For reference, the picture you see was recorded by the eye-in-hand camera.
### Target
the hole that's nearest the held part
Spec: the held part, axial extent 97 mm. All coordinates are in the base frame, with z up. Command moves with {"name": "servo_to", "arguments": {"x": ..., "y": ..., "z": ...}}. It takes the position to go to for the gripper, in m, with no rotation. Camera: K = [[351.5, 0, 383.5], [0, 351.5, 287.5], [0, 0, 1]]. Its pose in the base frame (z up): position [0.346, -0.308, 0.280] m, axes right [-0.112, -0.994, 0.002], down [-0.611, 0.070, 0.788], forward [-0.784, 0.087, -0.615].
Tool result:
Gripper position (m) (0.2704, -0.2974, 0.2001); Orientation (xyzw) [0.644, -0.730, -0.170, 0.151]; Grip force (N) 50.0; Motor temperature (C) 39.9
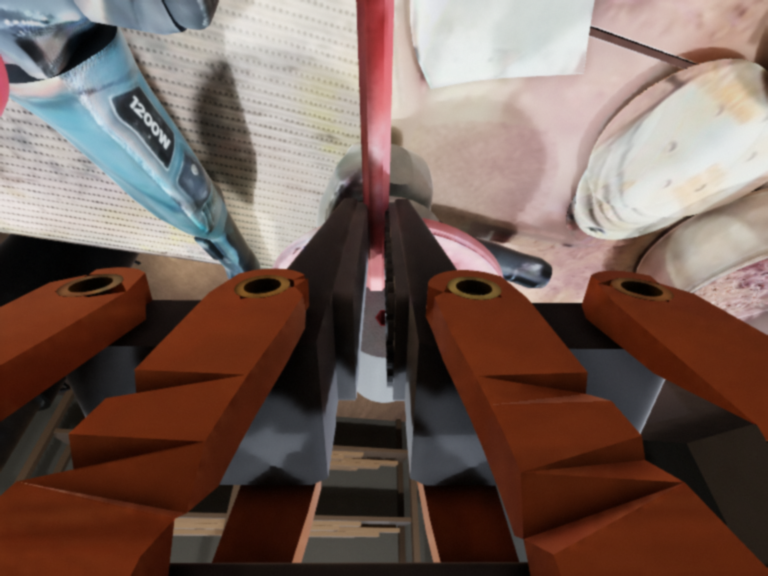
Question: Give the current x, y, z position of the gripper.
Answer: (0.2704, -0.2974, 0.2001)
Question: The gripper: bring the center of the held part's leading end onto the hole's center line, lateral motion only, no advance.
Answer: {"name": "servo_to", "arguments": {"x": 0.2698, "y": -0.3017, "z": 0.1928}}
